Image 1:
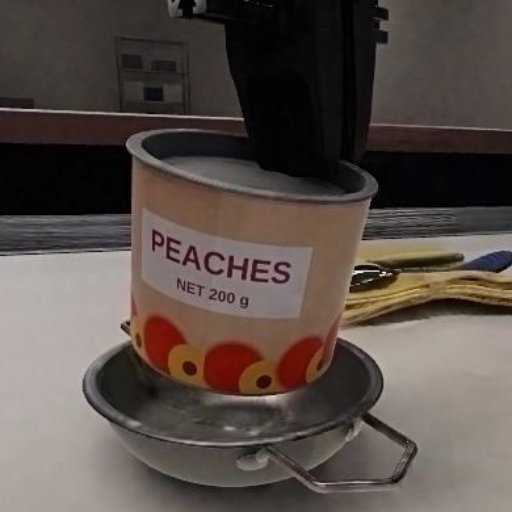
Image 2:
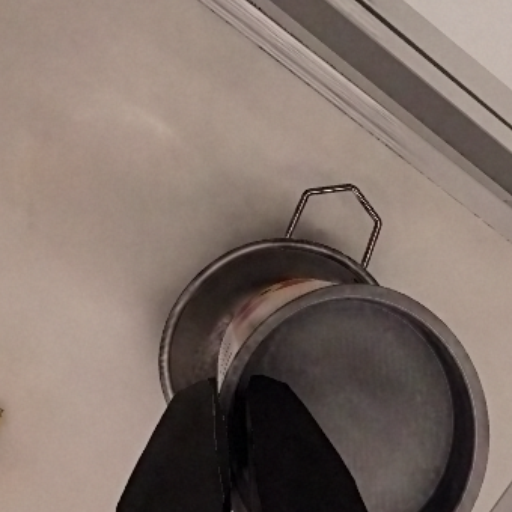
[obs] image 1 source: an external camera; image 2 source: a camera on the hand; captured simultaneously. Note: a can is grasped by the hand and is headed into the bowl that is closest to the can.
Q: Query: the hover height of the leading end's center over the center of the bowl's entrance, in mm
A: 13 mm

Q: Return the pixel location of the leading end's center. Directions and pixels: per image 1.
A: [234, 338]

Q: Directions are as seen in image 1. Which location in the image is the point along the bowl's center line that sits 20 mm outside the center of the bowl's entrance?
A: [237, 311]

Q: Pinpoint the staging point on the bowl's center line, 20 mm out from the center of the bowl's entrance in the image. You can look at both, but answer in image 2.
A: [290, 385]

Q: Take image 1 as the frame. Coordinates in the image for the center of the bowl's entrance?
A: [237, 367]

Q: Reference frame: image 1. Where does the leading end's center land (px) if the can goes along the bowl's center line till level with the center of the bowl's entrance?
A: [235, 376]

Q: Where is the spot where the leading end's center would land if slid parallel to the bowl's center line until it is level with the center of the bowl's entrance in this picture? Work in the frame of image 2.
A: [297, 350]

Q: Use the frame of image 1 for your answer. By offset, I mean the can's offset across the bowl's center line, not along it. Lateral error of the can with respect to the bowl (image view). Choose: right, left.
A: Left

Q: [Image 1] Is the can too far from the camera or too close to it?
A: Too close to the camera, by 7 mm.

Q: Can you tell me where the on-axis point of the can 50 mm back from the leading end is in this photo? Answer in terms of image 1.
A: [255, 179]

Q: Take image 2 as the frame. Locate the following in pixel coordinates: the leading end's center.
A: [303, 365]

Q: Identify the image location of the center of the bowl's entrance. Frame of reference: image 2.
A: [282, 359]

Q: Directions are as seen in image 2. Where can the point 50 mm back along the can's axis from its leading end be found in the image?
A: [348, 419]

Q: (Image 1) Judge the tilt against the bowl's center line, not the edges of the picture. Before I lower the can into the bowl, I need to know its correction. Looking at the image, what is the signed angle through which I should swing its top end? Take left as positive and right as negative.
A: 7°

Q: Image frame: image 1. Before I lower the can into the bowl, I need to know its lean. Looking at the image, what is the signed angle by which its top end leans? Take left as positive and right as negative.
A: -7°

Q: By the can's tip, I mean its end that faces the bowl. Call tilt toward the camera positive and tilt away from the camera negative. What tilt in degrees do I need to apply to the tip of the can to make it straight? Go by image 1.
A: +9°

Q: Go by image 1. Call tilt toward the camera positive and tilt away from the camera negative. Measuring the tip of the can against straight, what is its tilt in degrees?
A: -9°

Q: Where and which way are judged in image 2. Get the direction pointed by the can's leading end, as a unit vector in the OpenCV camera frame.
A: [-0.12, 0.16, 0.98]

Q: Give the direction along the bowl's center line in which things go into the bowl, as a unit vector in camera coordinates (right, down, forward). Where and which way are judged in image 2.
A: [-0.08, -0.03, 1.00]
